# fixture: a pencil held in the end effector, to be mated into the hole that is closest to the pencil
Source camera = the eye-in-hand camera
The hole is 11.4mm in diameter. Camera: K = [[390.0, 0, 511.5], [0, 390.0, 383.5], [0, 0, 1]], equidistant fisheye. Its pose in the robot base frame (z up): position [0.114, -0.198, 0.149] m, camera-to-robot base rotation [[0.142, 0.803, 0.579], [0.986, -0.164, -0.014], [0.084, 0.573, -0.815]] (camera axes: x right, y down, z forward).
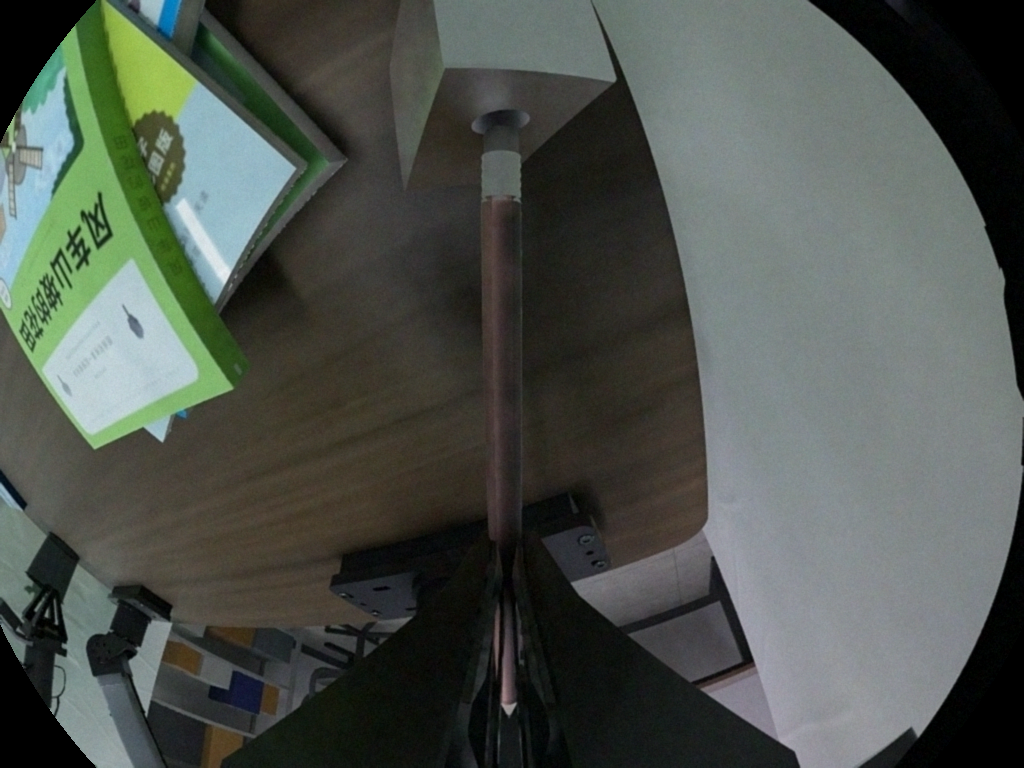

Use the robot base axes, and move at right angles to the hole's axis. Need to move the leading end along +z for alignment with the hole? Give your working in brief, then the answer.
Move right ≈ 0.2 mm, along [-0.03, 1.00, 0.06]
Move farther from the camera ≈ -2.2 mm, along [0.39, 0.07, -0.92]
z: 0.2 × 0.06 + -2.2 × -0.92 = 2.0 mm
=> yes
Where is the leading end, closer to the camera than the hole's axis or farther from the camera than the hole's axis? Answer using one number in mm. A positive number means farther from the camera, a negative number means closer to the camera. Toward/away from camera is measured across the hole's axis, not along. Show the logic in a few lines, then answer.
Leading end at x=501, y=130, hole at x=500, y=122
Gap along the axis ≈ 0.7 mm
Pushed straight in, it lands at x=500, y=127
Its miss has a component of 4.4 px farther from the camera
Scale that way ≈ 2.02 px/mm
Offset = 4.4 / 2.02 = 2.2 mm
=> +2.2
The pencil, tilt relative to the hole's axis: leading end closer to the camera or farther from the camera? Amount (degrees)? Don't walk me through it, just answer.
closer, 1°
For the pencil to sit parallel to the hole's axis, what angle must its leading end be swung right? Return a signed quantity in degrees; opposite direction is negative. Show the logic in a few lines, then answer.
Leading end at x=501, y=130
50 mm back along its center line: x=502, y=374
If it were straight, that would be at x=542, y=372
The difference has a component of 39.6 px left
At about 5.01 px/mm, that's 39.6 / 5.01 = 7.9 mm
Its back end leans asin(7.9 / 50) = 9° that way, so its leading end points right
=> -9
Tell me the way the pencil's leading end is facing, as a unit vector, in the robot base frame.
[-0.92, 0.16, -0.36]
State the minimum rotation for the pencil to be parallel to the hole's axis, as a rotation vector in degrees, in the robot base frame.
[-4, -2, 8]
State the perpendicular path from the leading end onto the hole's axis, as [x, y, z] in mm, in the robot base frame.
[-0.8, 0.0, 2.0]
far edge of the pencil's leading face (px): x=502, y=136
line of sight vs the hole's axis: 64°
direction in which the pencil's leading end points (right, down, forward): [-0.01, -0.97, -0.24]
